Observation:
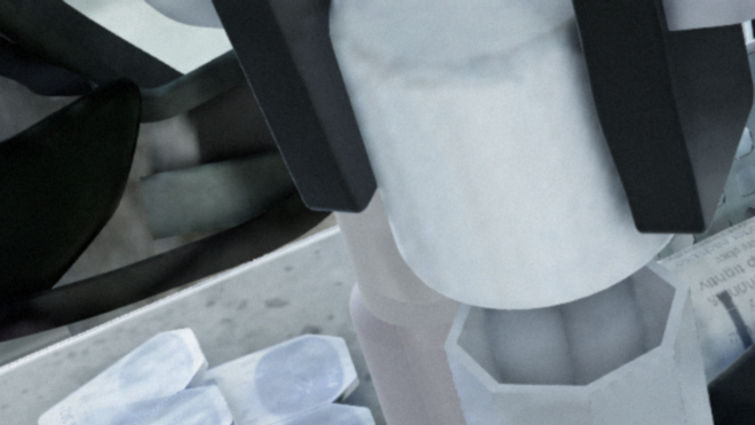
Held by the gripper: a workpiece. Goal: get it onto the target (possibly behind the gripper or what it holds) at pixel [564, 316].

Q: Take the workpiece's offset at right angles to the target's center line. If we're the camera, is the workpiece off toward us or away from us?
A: away from us

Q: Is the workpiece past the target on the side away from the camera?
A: Yes

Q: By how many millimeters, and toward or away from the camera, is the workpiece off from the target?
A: 5.0 mm away from the camera.

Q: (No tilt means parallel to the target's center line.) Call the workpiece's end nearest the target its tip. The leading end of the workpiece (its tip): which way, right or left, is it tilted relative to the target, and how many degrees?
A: Right, 2°

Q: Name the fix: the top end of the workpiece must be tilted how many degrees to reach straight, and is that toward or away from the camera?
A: 8 degrees away from the camera
